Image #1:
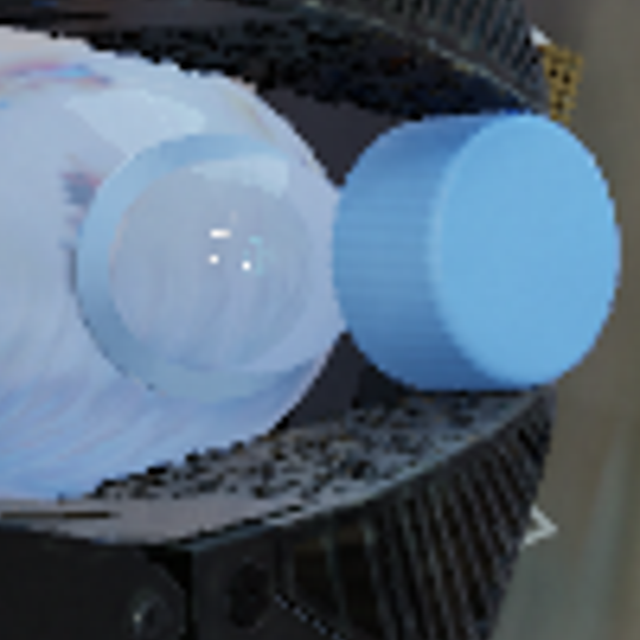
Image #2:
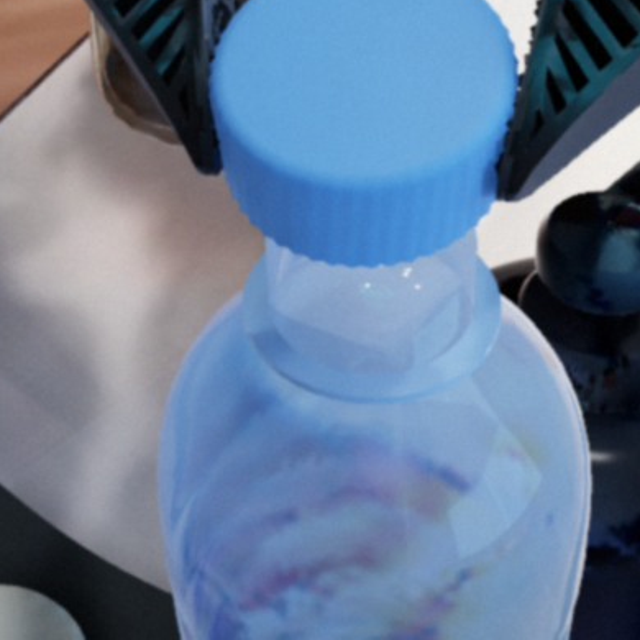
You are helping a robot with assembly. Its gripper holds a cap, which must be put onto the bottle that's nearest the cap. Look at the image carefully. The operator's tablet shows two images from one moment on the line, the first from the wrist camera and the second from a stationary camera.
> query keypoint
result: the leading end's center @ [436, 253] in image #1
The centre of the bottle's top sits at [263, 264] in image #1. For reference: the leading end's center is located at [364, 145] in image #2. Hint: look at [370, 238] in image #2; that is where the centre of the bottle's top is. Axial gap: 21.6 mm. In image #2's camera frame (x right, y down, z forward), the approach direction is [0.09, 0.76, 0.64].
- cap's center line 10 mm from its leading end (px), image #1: [506, 250]
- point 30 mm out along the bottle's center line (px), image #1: [405, 258]
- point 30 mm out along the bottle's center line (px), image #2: [371, 32]
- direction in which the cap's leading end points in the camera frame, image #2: [0.14, 0.58, 0.80]
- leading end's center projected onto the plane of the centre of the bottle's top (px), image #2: [364, 290]
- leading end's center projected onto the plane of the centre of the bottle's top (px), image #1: [336, 258]
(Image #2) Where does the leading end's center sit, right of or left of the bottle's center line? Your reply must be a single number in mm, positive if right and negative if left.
-1
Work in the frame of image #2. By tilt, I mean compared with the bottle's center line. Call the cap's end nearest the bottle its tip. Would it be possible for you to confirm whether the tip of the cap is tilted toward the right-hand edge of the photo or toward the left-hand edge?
It is tilted toward the right-hand edge.
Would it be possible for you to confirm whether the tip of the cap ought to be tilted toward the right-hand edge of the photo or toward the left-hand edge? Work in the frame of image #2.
It ought to be tilted toward the left-hand edge.
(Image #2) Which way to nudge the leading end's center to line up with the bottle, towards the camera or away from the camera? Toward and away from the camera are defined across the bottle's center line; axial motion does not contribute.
away
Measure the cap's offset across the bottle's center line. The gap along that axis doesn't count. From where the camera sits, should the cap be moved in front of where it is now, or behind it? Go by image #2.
behind
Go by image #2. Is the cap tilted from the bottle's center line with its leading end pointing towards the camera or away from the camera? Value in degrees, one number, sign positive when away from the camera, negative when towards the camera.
14
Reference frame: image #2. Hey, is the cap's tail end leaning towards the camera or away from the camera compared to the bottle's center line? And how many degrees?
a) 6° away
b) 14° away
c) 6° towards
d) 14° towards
d
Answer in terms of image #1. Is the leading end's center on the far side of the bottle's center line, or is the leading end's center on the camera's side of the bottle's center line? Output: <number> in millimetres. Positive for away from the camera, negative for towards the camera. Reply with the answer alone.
9
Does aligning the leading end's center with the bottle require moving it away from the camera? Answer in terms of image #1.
no
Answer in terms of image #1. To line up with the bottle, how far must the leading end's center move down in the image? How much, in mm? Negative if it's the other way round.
0
